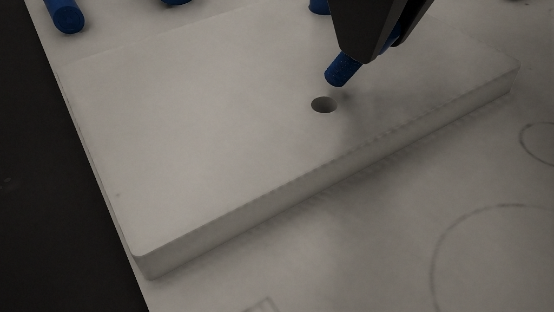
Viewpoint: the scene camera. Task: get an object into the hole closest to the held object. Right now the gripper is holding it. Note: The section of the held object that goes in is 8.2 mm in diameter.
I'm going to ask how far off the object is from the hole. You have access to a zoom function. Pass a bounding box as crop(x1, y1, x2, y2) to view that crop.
crop(290, 40, 390, 140)
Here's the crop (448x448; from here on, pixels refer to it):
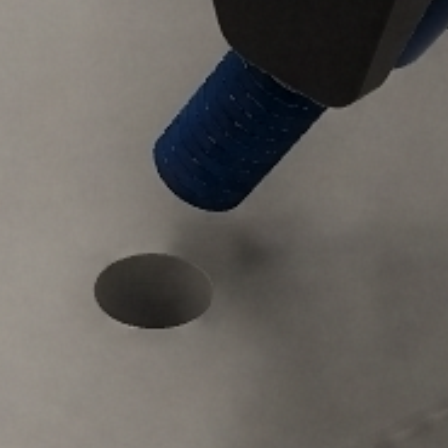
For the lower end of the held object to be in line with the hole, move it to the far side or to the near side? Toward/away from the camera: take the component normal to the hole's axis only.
near side
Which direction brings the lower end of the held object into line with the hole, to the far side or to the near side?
near side
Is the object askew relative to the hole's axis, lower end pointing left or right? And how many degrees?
28° left
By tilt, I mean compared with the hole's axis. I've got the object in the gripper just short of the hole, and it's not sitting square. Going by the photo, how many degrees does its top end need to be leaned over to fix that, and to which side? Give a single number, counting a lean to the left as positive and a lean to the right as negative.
28°
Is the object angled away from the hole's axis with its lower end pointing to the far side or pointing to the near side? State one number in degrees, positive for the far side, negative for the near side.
+13
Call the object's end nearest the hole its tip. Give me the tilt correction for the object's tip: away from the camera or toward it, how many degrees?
Toward the camera, 13°
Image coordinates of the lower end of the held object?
[198, 172]
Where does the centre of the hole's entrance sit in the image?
[153, 289]
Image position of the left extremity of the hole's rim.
[95, 287]
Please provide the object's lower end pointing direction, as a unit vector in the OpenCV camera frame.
[-0.39, 0.43, 0.81]
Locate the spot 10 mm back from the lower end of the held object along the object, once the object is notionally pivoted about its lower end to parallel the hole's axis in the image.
[205, 58]
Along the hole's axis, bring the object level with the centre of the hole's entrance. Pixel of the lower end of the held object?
[195, 229]
